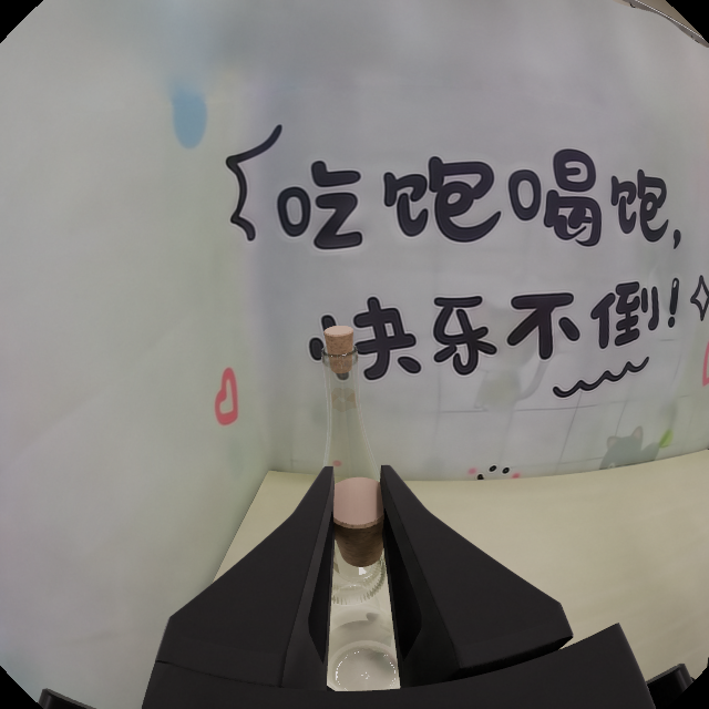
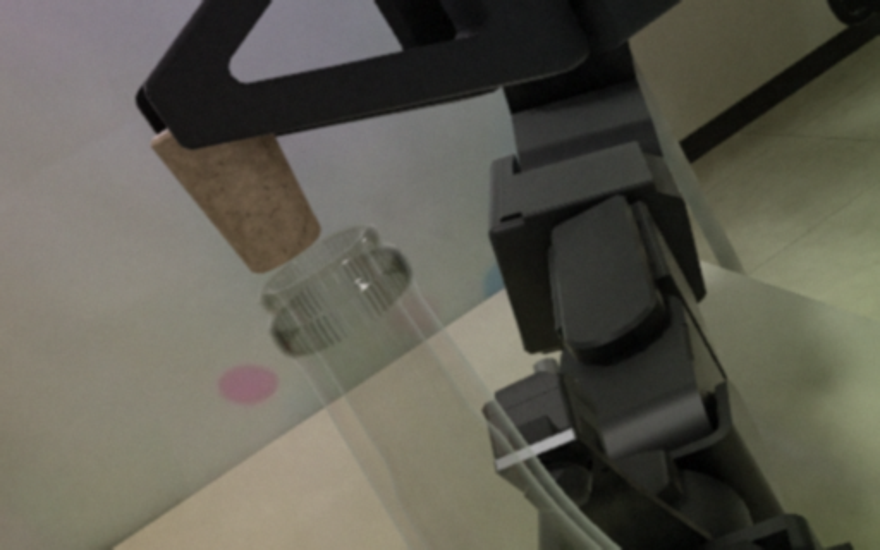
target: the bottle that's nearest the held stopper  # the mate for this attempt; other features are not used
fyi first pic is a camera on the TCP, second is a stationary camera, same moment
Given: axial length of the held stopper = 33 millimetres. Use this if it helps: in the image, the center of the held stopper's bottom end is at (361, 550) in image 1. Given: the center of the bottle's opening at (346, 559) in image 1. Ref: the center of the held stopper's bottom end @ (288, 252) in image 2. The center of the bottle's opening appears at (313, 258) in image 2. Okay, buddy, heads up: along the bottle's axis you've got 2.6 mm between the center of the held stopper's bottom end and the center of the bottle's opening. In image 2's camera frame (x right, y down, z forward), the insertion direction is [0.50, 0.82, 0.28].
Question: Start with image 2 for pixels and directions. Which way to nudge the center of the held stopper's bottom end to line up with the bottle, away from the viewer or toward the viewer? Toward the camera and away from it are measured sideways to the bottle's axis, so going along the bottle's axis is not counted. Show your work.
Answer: Image 2: leading end at (288, 252), bottle at (313, 258)
Image 1: leading end at (361, 550), bottle at (346, 559)
Let g be the gap along the axis, d the offset away from image 2's camera, and s the offset to the right in image 2
s ≈ -3.7 mm
In image 2 it looks 3.7 mm out along the axis: 0.98 g + 0.21 d = 3.7
In image 1 it looks 6.6 mm across the axis (right is positive): 0.96 d - 0.29 s = 6.6
Solving: g = 2.5 mm, d = 5.8 mm
Answer: Toward
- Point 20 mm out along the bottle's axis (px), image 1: (342, 532)
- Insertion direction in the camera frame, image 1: [0.05, 0.91, 0.40]
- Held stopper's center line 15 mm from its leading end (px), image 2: (248, 191)
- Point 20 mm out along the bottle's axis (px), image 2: (258, 174)
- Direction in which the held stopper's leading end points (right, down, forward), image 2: [0.50, 0.82, 0.28]
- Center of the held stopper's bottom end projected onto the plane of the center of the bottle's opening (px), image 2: (295, 263)
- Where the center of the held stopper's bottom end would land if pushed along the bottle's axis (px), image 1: (361, 553)

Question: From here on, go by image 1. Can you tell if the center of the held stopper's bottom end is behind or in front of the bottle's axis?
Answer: Behind

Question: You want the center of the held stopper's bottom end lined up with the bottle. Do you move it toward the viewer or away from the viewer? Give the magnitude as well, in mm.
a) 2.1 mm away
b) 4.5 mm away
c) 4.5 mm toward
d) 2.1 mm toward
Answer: d
